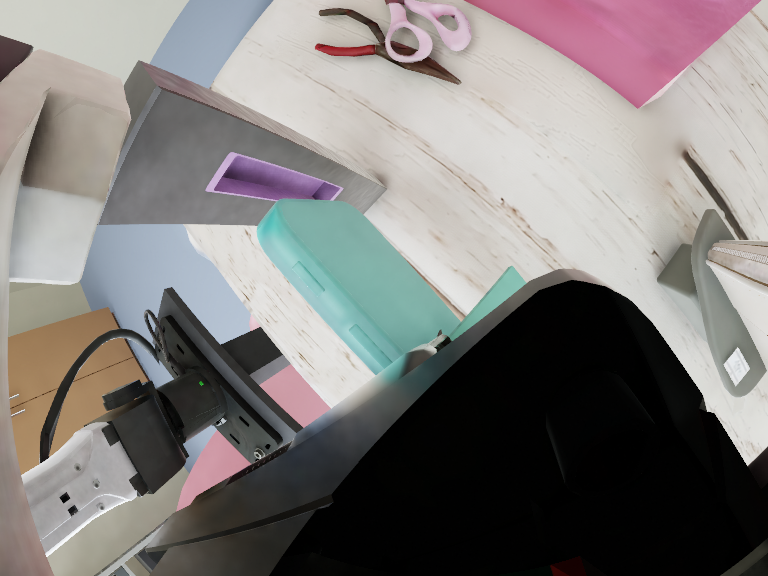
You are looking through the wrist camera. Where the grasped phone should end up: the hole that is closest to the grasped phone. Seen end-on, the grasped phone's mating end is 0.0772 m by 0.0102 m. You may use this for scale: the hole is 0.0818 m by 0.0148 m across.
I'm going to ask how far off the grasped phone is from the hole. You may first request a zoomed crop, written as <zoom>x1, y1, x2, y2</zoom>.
<zoom>100, 60, 470, 430</zoom>
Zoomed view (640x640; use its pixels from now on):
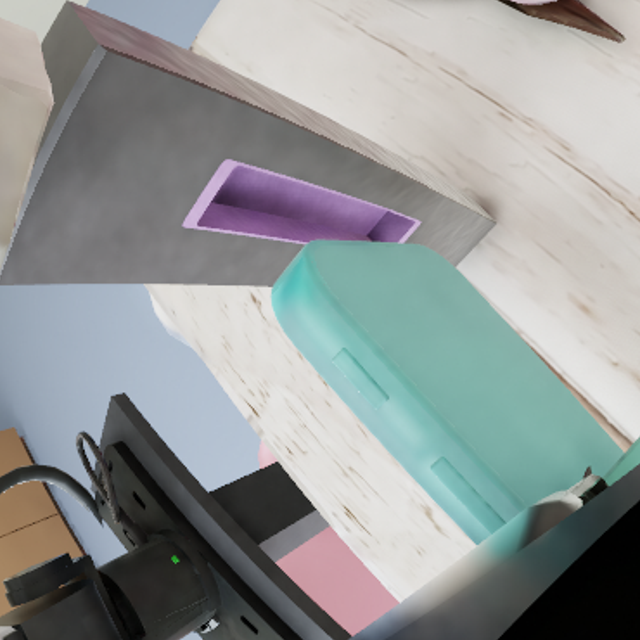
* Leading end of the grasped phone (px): [364, 257]
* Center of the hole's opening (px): [330, 220]
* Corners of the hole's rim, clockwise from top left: [237, 163], [417, 221], [386, 256], [195, 225]
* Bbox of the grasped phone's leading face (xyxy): [265, 236, 427, 281]
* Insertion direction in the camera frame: [-0.67, -0.73, 0.10]
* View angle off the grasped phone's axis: 73 degrees
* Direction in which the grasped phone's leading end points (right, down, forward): [-0.68, -0.74, -0.03]
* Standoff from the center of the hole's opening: 20 mm
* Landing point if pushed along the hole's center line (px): [311, 200]
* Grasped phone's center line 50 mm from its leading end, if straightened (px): [525, 432]
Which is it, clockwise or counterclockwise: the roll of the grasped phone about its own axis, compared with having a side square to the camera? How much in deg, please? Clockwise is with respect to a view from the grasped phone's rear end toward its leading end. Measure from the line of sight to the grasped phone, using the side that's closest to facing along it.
Counterclockwise, 18 degrees
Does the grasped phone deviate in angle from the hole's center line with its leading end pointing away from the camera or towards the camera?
Towards
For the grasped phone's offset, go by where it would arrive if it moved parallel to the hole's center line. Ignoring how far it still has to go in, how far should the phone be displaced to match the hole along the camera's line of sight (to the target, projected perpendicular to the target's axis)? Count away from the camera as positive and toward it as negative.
+13 mm
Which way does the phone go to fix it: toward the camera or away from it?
Away from the camera, 13 mm.
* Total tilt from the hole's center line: 7 degrees
